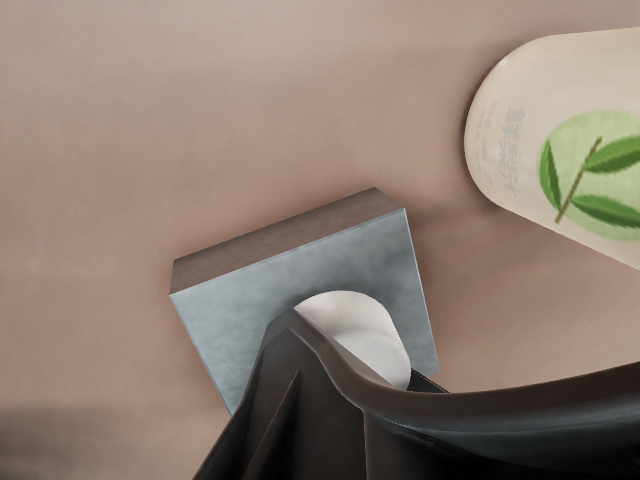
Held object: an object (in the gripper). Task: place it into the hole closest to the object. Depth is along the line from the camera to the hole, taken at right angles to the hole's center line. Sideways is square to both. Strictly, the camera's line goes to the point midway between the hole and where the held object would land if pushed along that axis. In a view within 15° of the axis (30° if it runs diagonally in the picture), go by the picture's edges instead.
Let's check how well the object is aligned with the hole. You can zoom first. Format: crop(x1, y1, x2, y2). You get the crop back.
crop(260, 210, 520, 470)
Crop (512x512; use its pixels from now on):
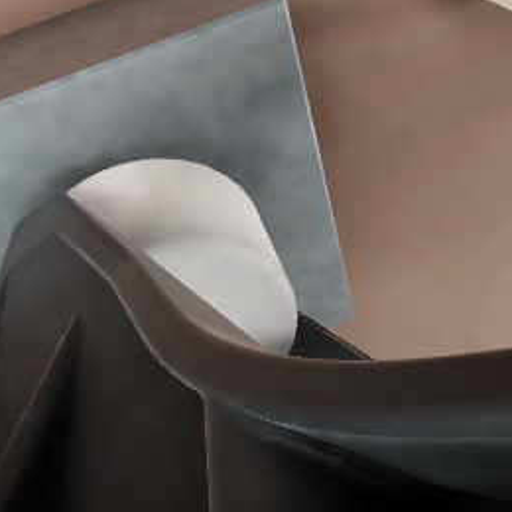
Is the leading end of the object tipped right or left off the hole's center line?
right
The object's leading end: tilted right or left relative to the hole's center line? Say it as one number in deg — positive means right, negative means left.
+7
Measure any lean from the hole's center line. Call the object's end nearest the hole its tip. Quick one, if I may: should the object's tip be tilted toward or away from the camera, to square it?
Away
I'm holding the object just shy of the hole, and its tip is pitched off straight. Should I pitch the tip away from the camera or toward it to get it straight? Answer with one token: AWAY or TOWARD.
AWAY
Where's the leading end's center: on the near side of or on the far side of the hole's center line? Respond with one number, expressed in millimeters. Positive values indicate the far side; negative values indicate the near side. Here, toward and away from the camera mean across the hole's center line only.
-9.4
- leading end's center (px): x=146, y=256
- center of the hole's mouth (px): x=157, y=265
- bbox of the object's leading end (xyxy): [27, 158, 260, 344]
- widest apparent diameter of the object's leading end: 238 px
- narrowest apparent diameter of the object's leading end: 181 px
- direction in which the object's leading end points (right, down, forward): [-0.16, -0.46, 0.87]
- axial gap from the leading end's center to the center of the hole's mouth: 8.6 mm
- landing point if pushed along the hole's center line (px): x=132, y=229
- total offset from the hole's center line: 9.5 mm
